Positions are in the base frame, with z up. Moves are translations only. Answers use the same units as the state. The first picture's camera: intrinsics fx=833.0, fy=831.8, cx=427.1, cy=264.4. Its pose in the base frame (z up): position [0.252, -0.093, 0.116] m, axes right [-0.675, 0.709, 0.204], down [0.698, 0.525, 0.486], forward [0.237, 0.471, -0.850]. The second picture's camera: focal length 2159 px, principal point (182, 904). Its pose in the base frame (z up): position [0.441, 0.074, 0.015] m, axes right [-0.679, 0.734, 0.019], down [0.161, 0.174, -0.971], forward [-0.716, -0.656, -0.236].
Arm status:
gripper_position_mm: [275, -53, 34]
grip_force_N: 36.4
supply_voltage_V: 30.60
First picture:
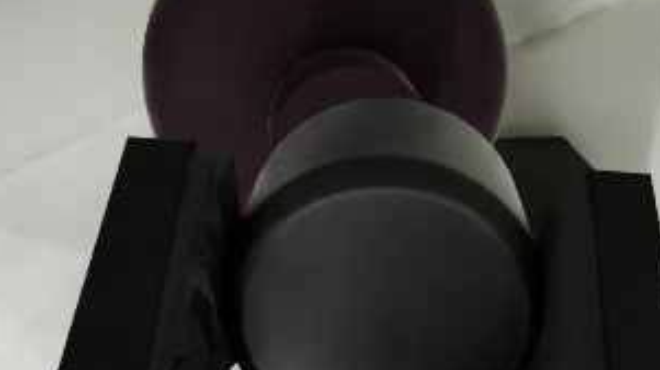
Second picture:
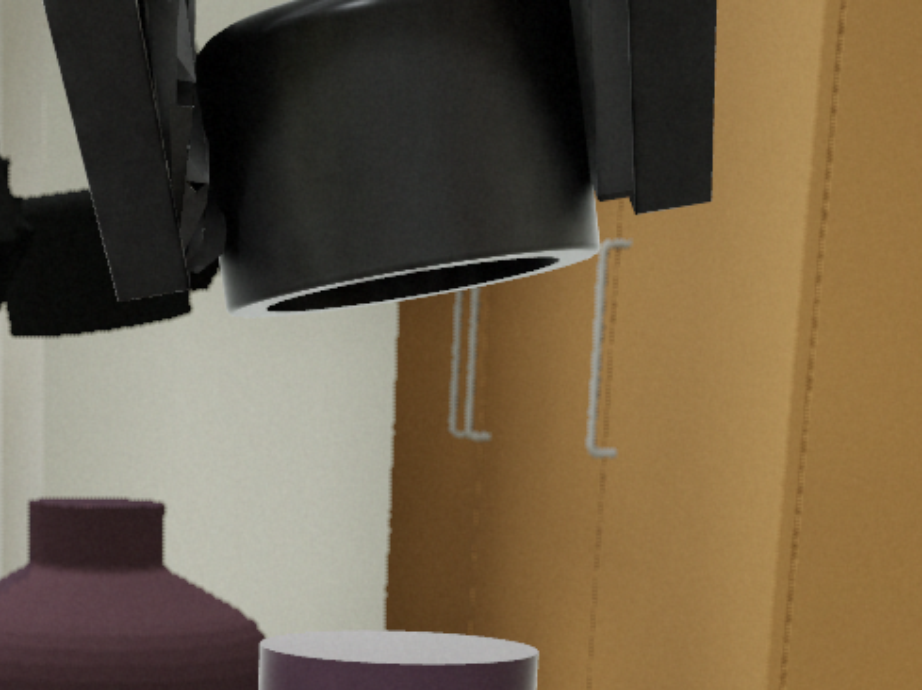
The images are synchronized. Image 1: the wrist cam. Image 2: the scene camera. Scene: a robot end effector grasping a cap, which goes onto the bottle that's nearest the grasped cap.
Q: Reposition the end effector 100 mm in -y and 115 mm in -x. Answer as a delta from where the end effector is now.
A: [-115, -100, 0]

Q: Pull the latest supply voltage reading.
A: 30.60 V
